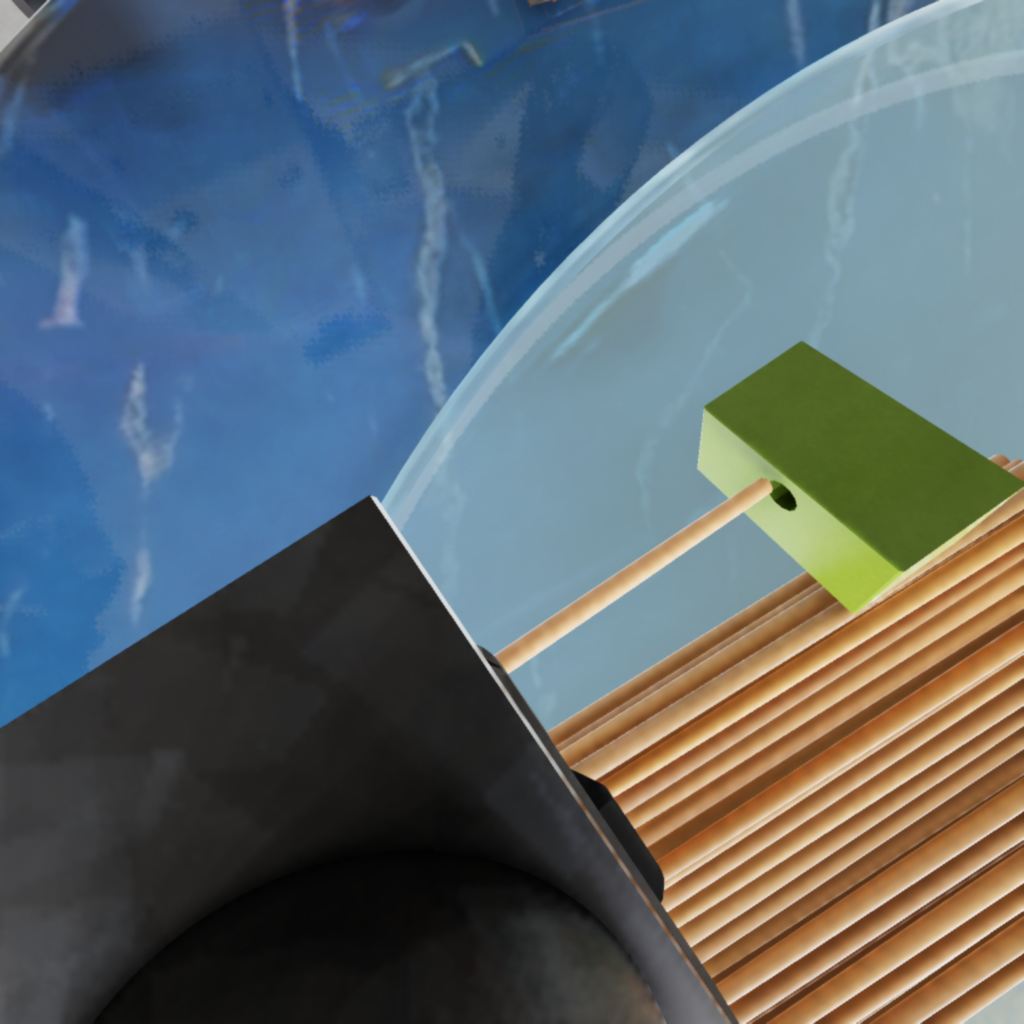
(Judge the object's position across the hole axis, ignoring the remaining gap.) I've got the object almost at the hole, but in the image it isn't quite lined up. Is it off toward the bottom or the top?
top
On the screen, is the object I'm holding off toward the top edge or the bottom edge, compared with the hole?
top
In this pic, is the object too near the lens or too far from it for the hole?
Too near
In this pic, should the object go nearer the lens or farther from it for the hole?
Farther
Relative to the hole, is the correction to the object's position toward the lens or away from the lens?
Away from the lens
